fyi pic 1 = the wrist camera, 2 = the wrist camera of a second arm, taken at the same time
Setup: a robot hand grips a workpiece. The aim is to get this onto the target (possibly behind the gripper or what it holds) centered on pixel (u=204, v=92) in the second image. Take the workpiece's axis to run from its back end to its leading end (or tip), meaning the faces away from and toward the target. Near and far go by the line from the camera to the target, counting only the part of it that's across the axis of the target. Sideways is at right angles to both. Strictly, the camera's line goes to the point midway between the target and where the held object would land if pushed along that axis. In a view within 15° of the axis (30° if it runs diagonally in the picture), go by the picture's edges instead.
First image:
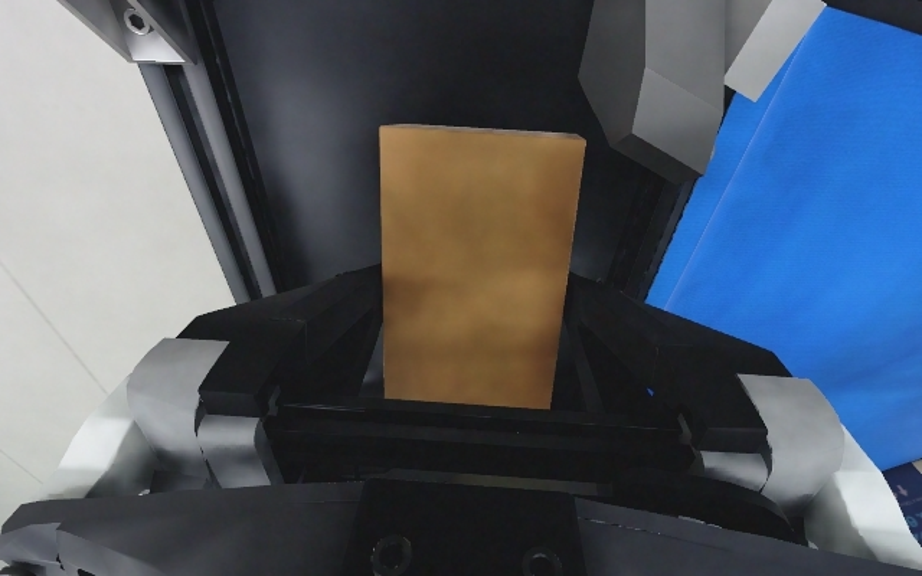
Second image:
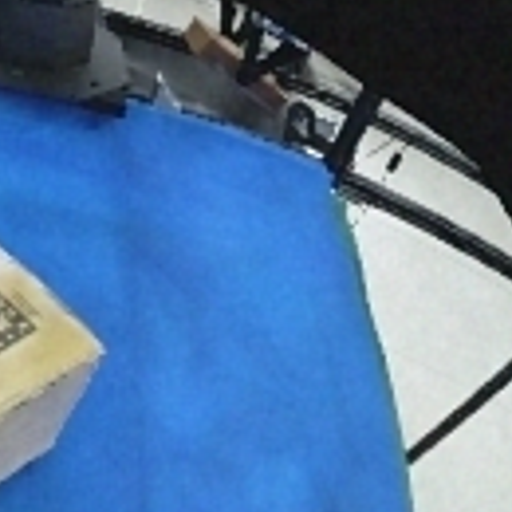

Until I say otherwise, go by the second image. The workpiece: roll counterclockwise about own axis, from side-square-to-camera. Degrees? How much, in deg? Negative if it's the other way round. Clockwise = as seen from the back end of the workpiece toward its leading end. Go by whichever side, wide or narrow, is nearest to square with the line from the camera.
+27

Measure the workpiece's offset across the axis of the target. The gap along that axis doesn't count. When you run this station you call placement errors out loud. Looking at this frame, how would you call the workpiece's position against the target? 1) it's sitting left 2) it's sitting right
2

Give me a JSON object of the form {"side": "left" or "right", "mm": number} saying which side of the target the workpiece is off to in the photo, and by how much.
{"side": "right", "mm": 16.0}

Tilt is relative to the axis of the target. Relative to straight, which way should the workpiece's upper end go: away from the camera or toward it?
Its upper end should go toward the camera.

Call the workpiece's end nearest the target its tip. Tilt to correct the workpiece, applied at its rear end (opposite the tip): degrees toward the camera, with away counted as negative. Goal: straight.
16°

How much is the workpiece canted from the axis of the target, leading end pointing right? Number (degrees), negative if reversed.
-16

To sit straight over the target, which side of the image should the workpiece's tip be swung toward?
Right

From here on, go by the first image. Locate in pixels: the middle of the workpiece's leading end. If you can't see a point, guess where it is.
(480, 267)

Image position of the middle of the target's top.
(456, 246)

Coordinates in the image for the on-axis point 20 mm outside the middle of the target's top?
(459, 273)

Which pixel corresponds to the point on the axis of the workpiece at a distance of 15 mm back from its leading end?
(479, 280)

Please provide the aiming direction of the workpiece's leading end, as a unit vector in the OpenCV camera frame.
[0.05, -0.35, 0.94]

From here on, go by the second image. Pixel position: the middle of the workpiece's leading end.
(228, 75)

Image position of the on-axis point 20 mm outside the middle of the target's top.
(210, 78)

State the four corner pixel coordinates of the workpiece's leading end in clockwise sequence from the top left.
(181, 34), (256, 92), (274, 119), (197, 58)

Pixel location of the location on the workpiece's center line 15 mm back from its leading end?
(237, 66)

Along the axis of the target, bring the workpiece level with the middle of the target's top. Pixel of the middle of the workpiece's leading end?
(218, 100)

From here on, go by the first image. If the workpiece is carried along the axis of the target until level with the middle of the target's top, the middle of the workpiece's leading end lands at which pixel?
(472, 221)

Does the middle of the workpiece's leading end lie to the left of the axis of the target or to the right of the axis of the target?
Right

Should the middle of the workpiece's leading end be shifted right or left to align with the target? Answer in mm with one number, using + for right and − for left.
-9.1
